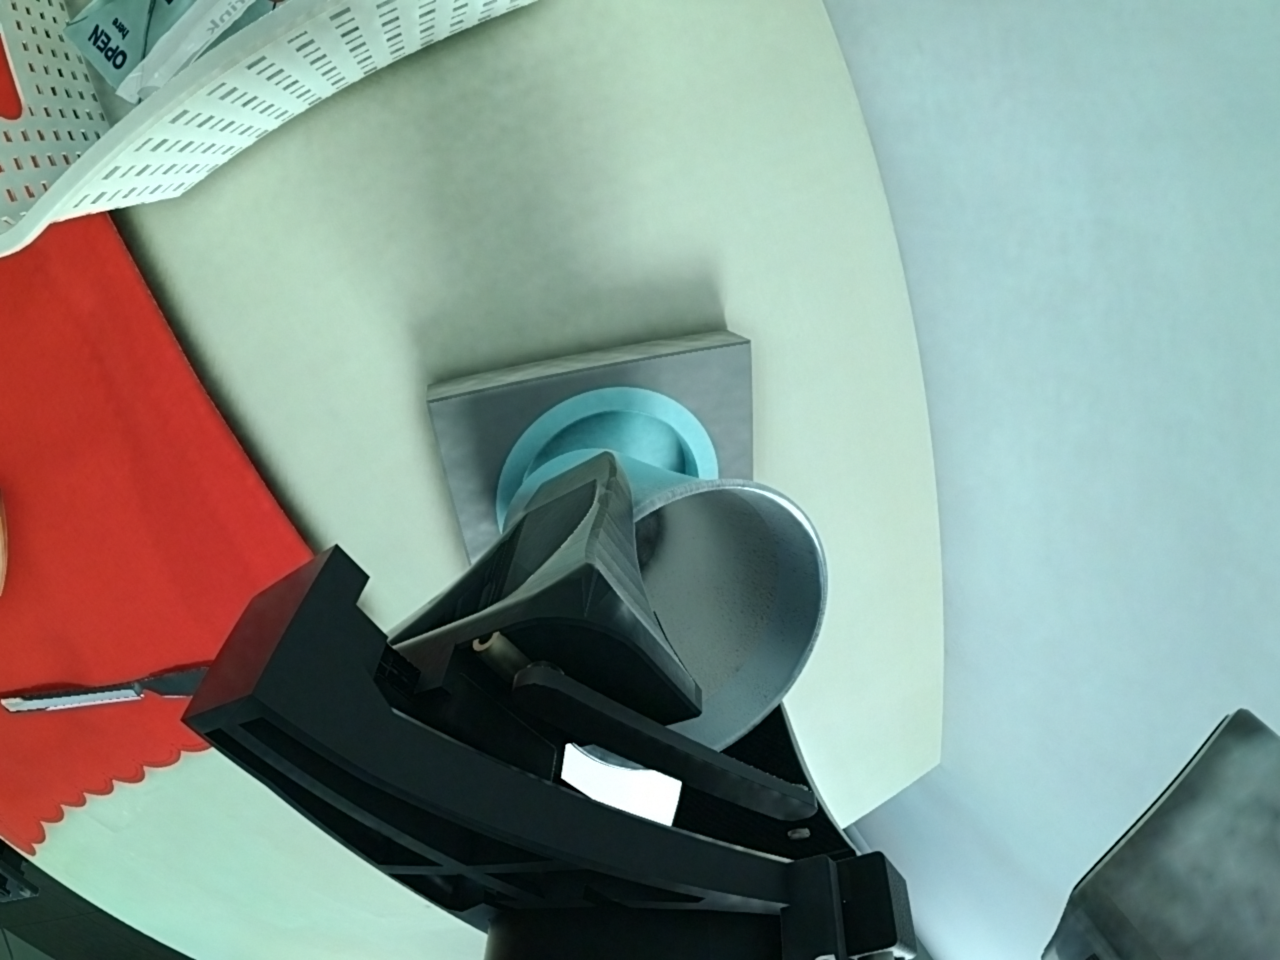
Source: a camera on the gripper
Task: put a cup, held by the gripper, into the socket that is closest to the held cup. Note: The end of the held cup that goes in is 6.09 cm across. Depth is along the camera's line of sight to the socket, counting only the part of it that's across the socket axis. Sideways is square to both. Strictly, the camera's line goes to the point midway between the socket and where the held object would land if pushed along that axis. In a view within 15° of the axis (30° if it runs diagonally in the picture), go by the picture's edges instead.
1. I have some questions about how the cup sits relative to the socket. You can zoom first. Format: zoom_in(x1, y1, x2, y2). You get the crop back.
zoom_in(280, 360, 790, 870)
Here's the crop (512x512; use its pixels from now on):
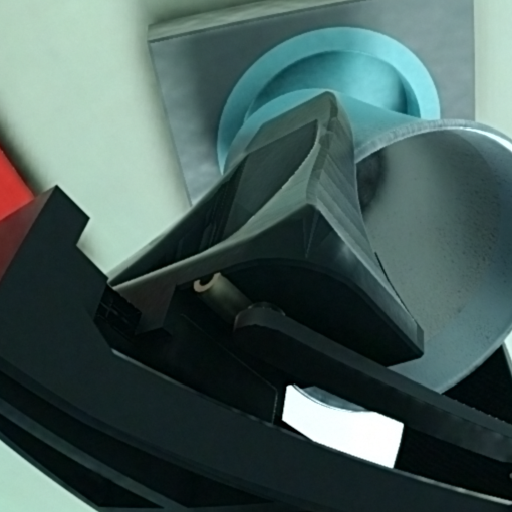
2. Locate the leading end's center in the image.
(305, 173)
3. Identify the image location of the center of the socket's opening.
(333, 140)
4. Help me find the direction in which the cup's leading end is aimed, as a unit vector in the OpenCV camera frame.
[-0.43, -0.25, 0.87]
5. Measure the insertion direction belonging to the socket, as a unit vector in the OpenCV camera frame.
[-0.31, -0.41, 0.86]
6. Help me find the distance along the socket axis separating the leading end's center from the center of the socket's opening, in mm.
7.4
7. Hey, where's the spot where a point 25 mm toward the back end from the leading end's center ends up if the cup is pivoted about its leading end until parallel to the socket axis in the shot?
(324, 212)
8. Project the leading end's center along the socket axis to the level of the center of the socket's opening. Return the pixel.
(300, 162)
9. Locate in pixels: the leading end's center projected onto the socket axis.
(339, 149)
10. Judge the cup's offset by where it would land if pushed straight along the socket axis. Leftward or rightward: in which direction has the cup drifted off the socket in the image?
Leftward
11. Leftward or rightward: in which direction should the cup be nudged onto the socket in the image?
Rightward
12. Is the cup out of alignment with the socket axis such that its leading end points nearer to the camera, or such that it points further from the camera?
further
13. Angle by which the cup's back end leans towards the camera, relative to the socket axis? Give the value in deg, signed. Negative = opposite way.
5.0
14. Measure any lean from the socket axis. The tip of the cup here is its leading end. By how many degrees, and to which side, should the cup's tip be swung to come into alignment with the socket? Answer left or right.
10.7 degrees, right
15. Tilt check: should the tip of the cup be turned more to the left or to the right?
right
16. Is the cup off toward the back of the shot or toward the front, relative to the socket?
Toward the back
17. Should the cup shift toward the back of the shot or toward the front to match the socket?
Toward the front
